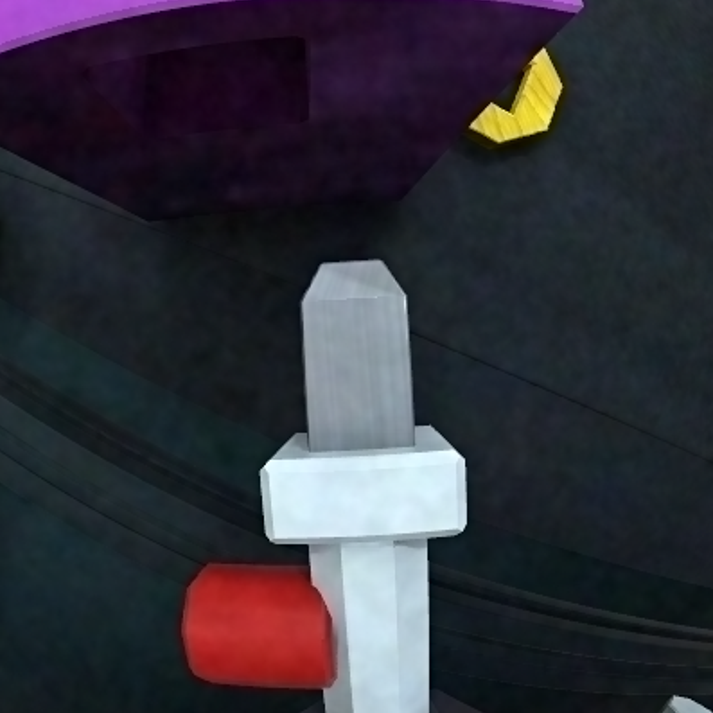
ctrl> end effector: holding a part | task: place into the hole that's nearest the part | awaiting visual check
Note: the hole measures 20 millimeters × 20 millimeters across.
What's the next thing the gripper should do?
Swing the part's back end 7° to the far side, pivoting on its leading end. Twist it 6° clockwise, as seen from its back end. Shift the part 13 mm left and 4 mm to the near side. Then slide it straight in.
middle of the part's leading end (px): (351, 266)
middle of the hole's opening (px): (209, 95)
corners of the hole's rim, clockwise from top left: (76, 69), (311, 35), (309, 122), (146, 140)
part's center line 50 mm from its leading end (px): (376, 691)
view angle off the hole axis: 65°
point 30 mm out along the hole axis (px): (228, 401)
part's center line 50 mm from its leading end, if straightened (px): (381, 660)
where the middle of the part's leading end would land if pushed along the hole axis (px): (338, 104)
